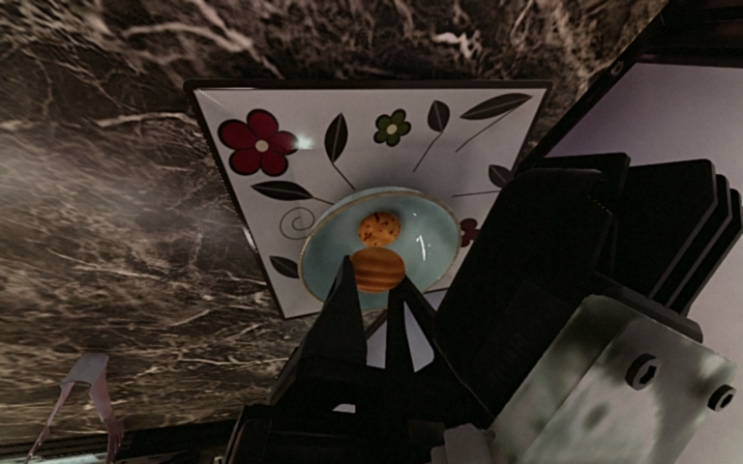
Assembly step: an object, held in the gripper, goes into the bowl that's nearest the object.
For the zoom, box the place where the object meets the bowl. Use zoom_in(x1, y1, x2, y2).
zoom_in(120, 40, 510, 430)
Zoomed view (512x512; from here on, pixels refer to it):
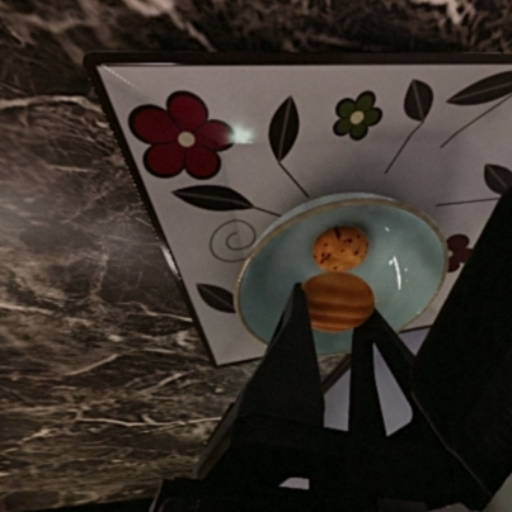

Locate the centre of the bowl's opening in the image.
[346, 294]

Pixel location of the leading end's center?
[334, 298]

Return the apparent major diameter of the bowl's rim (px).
210

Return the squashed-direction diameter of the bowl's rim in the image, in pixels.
139

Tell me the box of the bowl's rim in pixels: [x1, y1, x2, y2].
[240, 205, 442, 354]

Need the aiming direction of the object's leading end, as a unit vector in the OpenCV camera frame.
[-0.03, -0.62, 0.78]

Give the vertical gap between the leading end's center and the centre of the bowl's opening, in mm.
13.1

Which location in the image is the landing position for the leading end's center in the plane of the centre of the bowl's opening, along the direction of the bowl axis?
[328, 280]

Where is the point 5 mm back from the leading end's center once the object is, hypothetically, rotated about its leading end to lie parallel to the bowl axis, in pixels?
[337, 306]

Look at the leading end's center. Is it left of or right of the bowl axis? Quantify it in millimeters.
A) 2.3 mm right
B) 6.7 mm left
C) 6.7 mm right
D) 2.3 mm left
B

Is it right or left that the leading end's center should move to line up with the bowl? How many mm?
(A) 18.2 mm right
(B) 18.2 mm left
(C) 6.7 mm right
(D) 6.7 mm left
C

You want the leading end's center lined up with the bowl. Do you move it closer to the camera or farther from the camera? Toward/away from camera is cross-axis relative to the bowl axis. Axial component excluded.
farther

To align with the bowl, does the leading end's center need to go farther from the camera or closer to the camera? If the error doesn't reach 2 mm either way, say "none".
farther

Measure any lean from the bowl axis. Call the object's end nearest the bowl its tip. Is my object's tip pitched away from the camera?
Yes.

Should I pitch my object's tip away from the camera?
No.

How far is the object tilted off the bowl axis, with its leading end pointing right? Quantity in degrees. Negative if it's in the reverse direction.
11

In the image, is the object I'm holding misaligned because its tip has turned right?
Yes

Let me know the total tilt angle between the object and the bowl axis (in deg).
12

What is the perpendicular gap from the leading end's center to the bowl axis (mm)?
17.1
